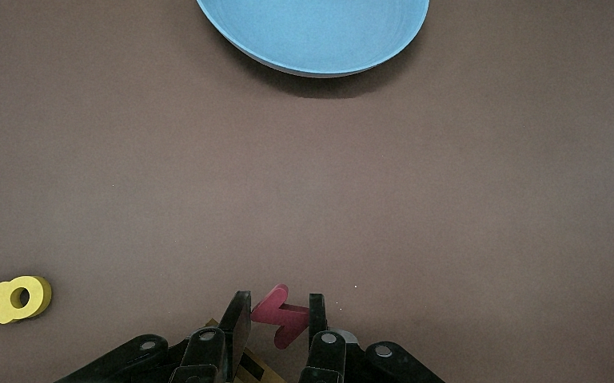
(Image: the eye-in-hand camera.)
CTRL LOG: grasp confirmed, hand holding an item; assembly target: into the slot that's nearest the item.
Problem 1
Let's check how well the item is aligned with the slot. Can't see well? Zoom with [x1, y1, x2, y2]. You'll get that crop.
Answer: [170, 223, 330, 383]
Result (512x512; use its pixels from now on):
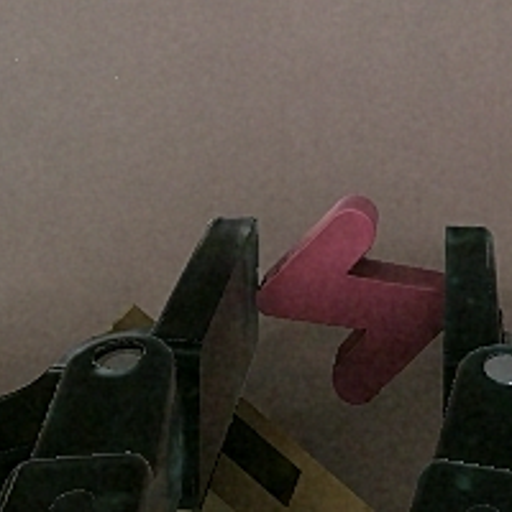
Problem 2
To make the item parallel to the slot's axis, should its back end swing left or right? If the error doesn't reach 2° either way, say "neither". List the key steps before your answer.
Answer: Leading end at (304, 347)
20 mm back along its center line: (395, 256)
If it were straight, that would be at (385, 251)
The difference has a component of 11.4 px right
At about 6.6 px/mm, that's 11.4 / 6.6 = 1.7 mm
Its back end leans asin(1.7 / 20) = 5° that way, so its leading end points left
So: Left
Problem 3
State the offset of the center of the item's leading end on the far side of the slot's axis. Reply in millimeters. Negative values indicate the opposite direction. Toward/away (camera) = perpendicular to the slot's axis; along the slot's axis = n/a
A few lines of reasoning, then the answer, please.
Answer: Leading end at (304, 347), slot at (230, 433)
Gap along the axis ≈ 13.7 mm
Pushed straight in, it lands at (250, 412)
Its miss has a component of 28.9 px farther from the camera
Scale that way ≈ 3.81 px/mm
Offset = 28.9 / 3.81 = 7.6 mm
So: +7.6
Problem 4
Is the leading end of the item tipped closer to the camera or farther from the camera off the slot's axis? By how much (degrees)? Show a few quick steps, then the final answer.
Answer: Leading end at (304, 347)
20 mm back along its center line: (395, 256)
If it were straight, that would be at (385, 251)
The difference has a component of 3.7 px farther from the camera
At about 2.35 px/mm, that's 3.7 / 2.35 = 1.6 mm
Its back end leans asin(1.6 / 20) = 5° that way, so its leading end points closer to the camera
So: 5° closer
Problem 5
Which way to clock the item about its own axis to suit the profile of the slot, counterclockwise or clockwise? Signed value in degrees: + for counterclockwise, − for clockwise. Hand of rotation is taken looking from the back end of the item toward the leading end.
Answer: -3
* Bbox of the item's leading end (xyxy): [247, 285, 358, 412]
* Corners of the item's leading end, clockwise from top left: (258, 285), (358, 386), (353, 412), (247, 306)
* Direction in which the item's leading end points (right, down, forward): [-0.70, 0.71, 0.01]
